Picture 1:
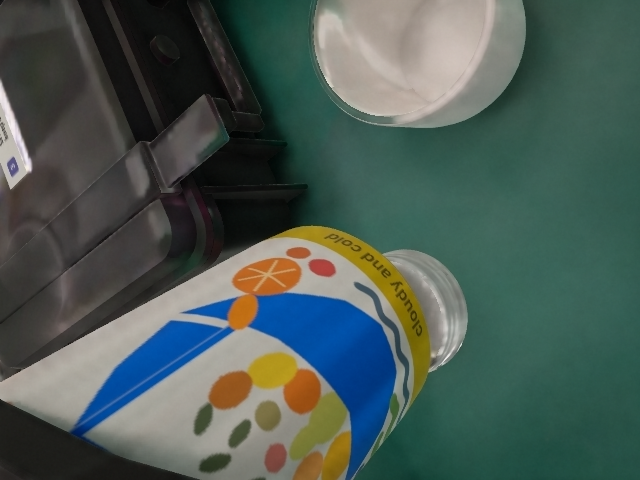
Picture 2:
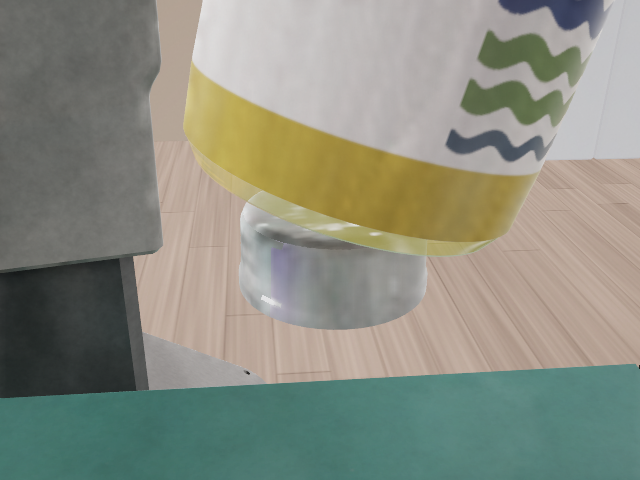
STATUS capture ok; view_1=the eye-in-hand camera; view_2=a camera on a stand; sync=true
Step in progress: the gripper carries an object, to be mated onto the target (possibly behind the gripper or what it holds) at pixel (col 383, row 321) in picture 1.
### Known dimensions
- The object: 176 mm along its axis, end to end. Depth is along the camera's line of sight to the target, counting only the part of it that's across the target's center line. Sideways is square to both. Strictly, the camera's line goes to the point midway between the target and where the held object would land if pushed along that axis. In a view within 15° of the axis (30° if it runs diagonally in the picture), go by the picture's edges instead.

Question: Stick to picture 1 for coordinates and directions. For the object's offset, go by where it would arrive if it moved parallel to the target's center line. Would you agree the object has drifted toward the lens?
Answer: No

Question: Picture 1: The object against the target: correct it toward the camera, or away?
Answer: toward the camera

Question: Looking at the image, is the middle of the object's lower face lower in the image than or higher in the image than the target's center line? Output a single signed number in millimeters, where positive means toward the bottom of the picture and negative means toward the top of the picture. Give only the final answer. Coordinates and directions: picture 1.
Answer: -5.6

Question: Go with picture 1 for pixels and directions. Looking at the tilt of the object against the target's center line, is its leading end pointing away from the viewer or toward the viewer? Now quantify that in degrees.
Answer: toward, 9 deg
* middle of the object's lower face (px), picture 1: (340, 318)
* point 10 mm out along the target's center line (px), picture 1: (368, 328)
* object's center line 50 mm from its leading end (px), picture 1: (232, 409)
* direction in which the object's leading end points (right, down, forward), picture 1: [0.56, -0.35, 0.75]
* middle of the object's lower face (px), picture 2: (344, 183)
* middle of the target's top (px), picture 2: (334, 206)
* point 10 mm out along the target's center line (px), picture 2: (335, 161)
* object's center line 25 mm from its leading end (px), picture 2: (385, 53)
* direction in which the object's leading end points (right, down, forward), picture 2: [-0.28, 0.89, 0.37]
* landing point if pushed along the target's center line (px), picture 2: (343, 226)
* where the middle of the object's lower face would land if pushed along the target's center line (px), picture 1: (355, 313)

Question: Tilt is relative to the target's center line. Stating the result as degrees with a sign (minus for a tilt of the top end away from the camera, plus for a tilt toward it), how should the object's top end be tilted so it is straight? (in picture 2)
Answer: +3°

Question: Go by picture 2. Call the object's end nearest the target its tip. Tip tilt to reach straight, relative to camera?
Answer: 3° away from the camera.
